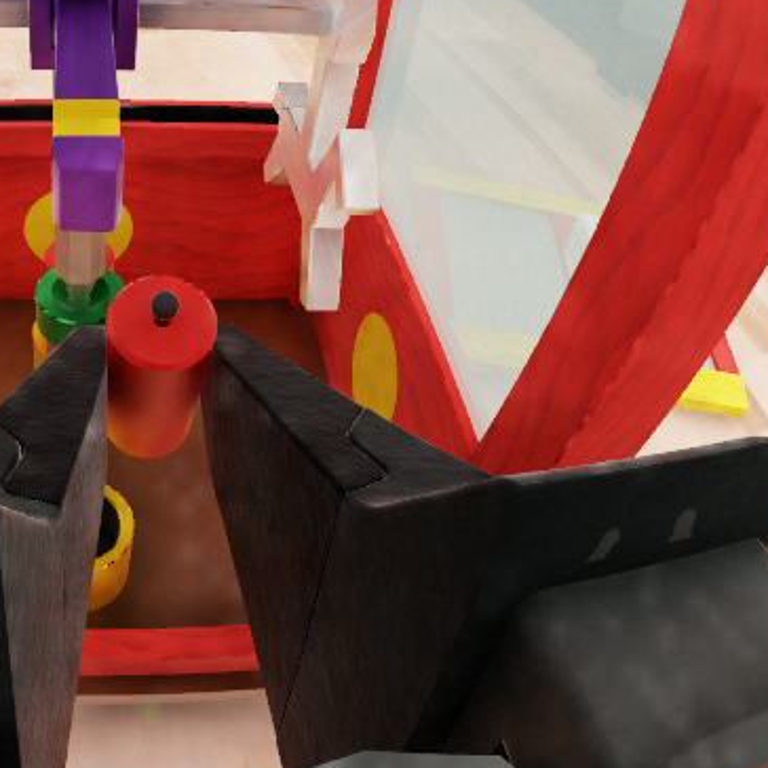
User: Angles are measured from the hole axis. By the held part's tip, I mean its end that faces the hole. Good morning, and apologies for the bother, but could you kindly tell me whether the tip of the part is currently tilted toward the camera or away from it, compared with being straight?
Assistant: Away
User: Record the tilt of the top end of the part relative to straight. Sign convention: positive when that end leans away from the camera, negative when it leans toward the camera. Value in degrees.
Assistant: -14.2°
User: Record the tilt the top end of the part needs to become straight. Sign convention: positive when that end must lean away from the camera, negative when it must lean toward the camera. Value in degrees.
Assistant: 14.2°
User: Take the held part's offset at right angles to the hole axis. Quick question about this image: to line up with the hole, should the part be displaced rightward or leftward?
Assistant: It should be displaced leftward.
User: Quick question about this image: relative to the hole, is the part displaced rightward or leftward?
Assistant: It's displaced rightward.
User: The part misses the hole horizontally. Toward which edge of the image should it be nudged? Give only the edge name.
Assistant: left
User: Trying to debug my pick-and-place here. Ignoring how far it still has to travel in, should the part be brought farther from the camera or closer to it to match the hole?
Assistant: Closer
